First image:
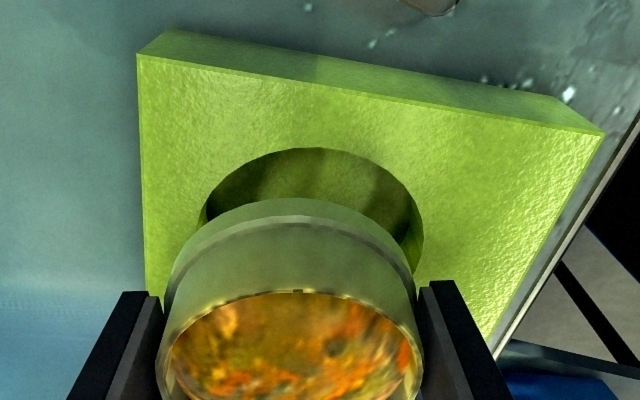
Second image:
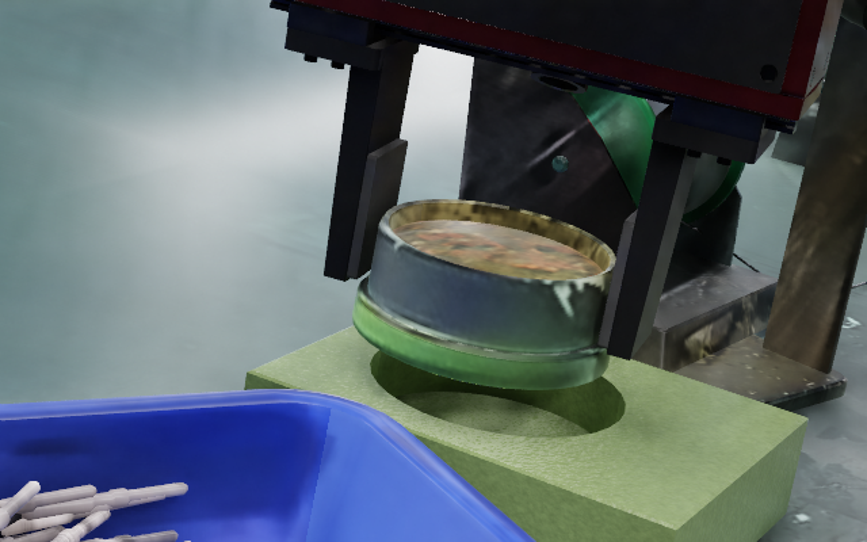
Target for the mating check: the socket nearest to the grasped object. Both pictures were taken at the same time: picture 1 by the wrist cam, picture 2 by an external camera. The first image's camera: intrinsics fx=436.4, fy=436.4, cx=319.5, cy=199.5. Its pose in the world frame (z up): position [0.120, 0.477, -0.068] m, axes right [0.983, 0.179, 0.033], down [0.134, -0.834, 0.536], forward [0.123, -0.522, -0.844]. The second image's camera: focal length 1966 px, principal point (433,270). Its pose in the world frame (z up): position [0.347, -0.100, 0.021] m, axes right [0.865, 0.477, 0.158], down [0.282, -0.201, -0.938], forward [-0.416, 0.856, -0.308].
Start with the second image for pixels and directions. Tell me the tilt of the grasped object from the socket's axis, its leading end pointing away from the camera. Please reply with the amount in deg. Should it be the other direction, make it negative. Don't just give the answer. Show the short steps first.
If it were straight, the grasped object would be seen about 70° from end-on
It's seen about 70° from end-on
Its rear end leans 70 - 70 = 0°
Final answer: 0
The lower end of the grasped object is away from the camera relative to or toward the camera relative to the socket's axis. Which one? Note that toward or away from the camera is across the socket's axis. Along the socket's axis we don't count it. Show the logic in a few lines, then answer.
The second image: leading end at (479,341), socket at (498,383)
The first image: leading end at (292,296), socket at (310,250)
Let g be the gap along the axis, d the offset away from the second image's camera, and s the offset to the right in the second image
s ≈ -7.3 mm
In the second image it looks 10.9 mm out along the axis: 0.93 g + 0.36 d = 10.9
In the first image it looks 14.1 mm out along the axis: 0.63 g - 0.76 d - 0.18 s = 14.1
Solving: g = 13.8 mm, d = -5.4 mm
Final answer: toward
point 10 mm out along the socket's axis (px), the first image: (311,270)
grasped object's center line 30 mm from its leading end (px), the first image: (292,381)
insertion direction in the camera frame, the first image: [-0.03, -0.54, 0.84]
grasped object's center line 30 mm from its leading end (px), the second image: (499,241)
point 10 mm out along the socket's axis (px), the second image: (503,351)
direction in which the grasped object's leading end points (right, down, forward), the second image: [-0.17, 0.93, 0.31]
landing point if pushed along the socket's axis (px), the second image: (471,385)
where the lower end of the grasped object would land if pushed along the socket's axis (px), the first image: (293,266)
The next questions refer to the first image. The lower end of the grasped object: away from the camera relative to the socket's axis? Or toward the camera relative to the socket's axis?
away
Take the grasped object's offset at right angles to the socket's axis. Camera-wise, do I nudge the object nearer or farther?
nearer
